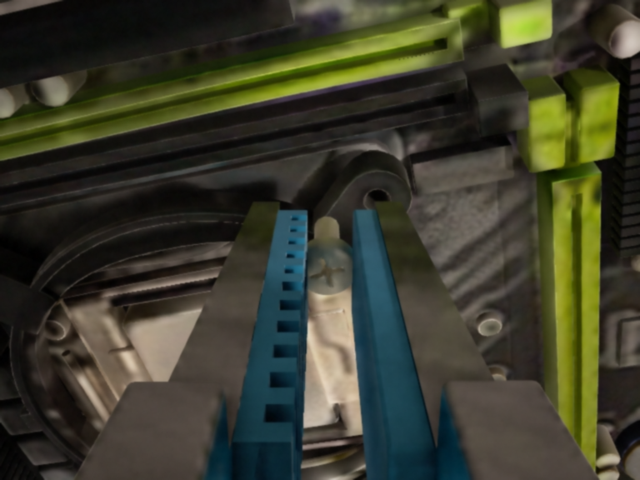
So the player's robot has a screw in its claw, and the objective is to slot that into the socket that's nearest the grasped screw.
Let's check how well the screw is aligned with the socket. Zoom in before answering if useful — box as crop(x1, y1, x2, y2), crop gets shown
crop(230, 180, 410, 360)
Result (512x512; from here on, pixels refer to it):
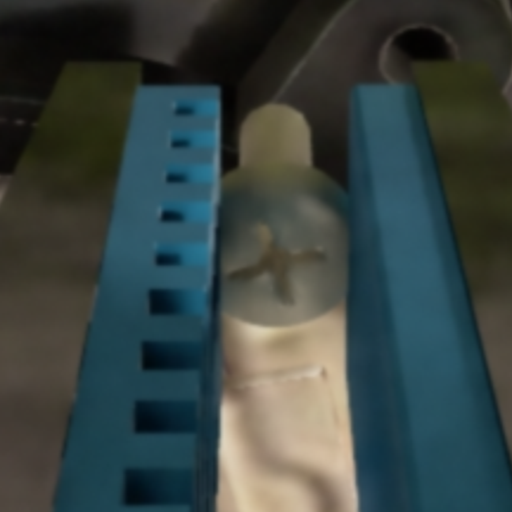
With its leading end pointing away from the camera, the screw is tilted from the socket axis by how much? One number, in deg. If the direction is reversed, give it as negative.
8
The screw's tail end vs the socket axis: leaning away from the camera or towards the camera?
towards
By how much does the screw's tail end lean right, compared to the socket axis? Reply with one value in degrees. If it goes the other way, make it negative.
1
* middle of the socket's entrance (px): (418, 59)
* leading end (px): (275, 133)
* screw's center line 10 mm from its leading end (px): (275, 214)
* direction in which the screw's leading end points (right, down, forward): [0.01, -0.44, 0.90]
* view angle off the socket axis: 31 degrees
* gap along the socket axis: 7.9 mm
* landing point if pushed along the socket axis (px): (274, 60)
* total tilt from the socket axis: 8 degrees
